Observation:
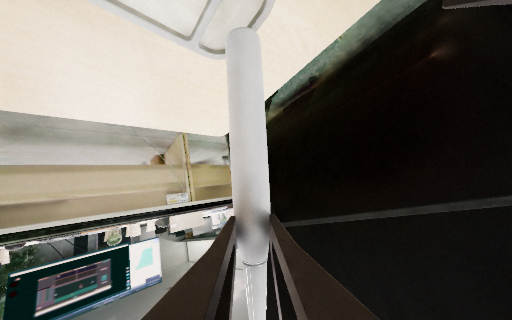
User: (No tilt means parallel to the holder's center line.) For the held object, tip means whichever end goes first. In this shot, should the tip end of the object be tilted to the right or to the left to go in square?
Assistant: It should be tilted to the left.
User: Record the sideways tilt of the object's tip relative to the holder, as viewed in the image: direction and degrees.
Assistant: Right, 11°
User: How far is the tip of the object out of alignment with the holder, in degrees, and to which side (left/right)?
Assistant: 11 degrees, right
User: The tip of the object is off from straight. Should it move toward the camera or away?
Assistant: away
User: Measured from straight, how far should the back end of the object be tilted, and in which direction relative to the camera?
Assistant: 9°, toward the camera
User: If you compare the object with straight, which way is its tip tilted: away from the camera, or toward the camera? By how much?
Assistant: Toward the camera, 9 degrees
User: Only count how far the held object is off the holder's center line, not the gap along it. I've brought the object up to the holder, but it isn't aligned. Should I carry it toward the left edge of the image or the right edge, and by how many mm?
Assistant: The left edge, 2.4 mm
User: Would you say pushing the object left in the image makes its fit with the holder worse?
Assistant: No
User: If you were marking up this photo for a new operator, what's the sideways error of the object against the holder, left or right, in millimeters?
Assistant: Right, 2.4 mm
